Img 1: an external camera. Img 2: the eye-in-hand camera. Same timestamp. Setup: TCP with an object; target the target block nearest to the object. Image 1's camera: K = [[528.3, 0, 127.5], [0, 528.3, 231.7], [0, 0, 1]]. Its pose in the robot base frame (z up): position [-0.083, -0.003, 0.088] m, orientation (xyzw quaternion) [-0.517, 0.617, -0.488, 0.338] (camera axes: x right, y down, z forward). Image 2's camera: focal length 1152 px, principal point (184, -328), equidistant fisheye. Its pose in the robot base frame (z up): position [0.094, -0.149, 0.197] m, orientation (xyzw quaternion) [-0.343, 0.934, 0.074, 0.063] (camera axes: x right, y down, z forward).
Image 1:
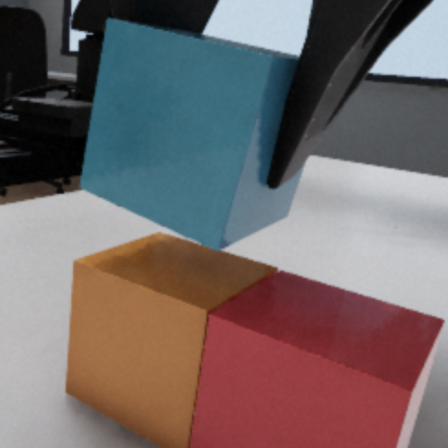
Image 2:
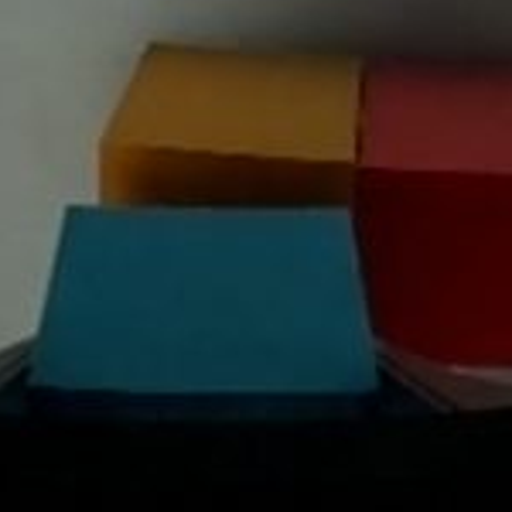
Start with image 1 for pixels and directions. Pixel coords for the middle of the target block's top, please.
(179, 263)
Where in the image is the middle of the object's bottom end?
(187, 203)
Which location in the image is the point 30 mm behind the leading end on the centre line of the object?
(216, 85)
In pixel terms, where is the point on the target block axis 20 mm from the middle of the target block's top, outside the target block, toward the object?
(188, 190)
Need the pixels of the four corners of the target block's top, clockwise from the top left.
(71, 259), (159, 231), (280, 267), (208, 311)
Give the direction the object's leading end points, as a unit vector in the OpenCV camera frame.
[-0.19, 0.90, 0.39]
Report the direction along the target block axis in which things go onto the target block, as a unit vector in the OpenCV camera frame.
[-0.09, 0.95, 0.30]
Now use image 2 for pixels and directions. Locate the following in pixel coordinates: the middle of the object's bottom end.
(204, 314)
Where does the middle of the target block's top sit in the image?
(220, 256)
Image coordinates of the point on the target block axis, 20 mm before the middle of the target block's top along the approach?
(200, 329)
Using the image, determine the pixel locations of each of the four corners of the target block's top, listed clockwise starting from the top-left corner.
(96, 137), (355, 161), (335, 359), (99, 334)
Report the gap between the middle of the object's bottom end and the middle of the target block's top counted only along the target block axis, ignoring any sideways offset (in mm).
17 mm
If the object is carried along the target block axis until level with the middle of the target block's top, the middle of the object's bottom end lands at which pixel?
(220, 255)
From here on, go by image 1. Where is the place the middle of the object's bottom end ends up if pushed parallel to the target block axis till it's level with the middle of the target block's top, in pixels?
(179, 263)
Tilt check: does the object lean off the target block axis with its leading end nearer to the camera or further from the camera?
Further
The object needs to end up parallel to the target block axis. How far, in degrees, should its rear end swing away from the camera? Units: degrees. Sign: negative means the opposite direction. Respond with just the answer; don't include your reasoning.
+5
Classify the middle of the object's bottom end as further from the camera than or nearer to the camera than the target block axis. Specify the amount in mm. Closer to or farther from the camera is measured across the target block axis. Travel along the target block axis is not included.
0 mm
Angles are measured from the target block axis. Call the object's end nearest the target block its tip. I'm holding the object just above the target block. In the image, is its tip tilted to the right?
No
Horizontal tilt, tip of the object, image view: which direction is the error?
Left
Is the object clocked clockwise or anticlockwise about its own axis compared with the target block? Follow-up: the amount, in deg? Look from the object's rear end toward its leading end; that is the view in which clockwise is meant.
Anticlockwise, 1°
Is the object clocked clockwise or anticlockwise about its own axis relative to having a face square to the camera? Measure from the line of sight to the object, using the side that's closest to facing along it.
Clockwise
